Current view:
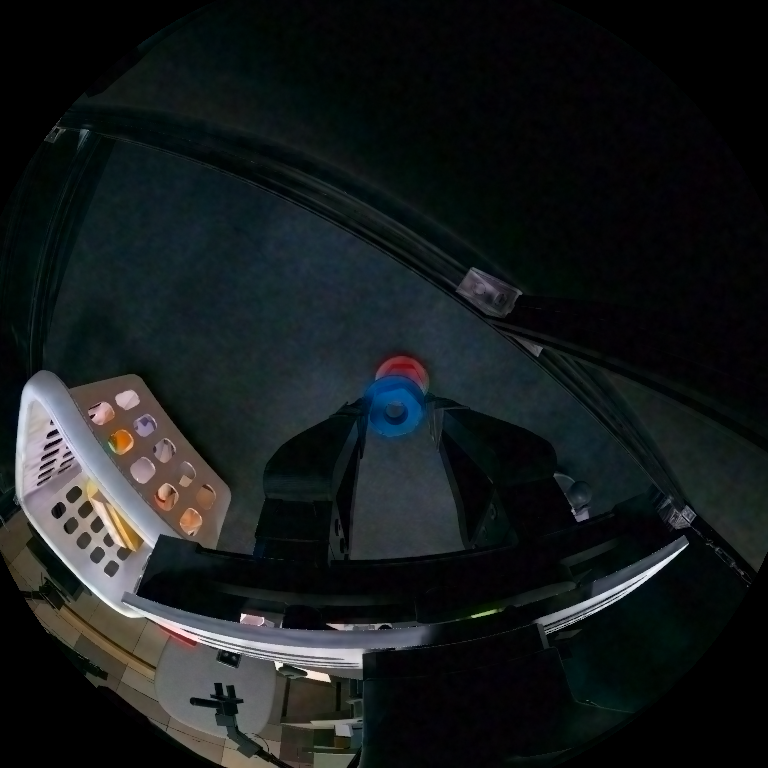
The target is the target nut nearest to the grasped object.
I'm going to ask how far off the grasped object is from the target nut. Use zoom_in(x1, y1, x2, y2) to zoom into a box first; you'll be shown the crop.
zoom_in(330, 340, 440, 450)
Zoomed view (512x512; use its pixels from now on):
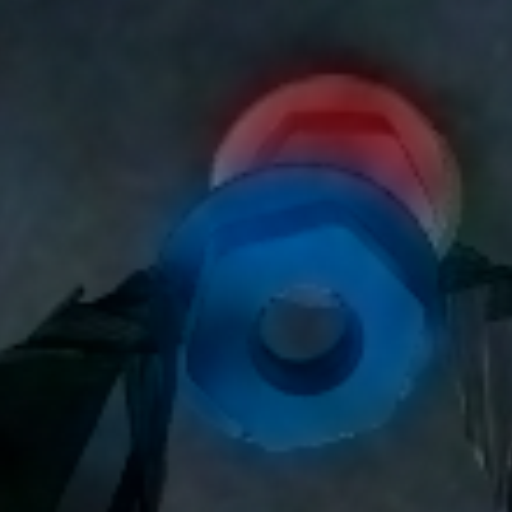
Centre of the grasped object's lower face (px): x=296, y=305
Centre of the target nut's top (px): x=340, y=218
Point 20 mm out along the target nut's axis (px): x=359, y=271
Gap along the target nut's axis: 25.8 mm
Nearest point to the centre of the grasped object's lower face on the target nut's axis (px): x=365, y=288
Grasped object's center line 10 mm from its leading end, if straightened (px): x=303, y=339
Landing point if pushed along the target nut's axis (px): x=280, y=232
